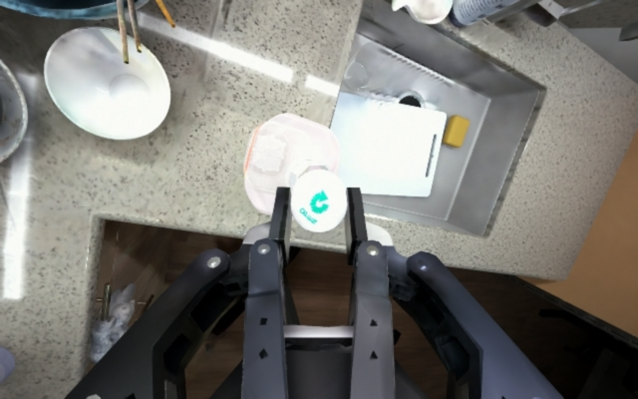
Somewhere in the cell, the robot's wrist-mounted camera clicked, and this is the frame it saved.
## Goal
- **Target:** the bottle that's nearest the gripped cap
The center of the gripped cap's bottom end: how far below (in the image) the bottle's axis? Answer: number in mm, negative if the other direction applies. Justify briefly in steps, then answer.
Leading end at (319, 196), bottle at (316, 183)
Gap along the axis ≈ 7.8 mm
Pushed straight on, it lands at (315, 193)
Its miss has a component of 10.2 px down in the image
Scale that way ≈ 1.53 px/mm
Offset = 10.2 / 1.53 = 6.7 mm
Final answer: 6.7
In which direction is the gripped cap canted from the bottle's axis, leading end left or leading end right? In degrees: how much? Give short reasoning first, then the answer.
Leading end at (319, 196)
20 mm back along its center line: (319, 204)
If it were straight, that would be at (330, 204)
The difference has a component of 10.1 px left
At about 1.78 px/mm, that's 10.1 / 1.78 = 5.7 mm
Its tail end leans asin(5.7 / 20) = 17° that way, so its leading end points right
Final answer: right, 17 deg
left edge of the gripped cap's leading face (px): (292, 196)
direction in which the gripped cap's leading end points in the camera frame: [-0.01, -0.24, 0.97]
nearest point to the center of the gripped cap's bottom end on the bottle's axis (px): (319, 185)
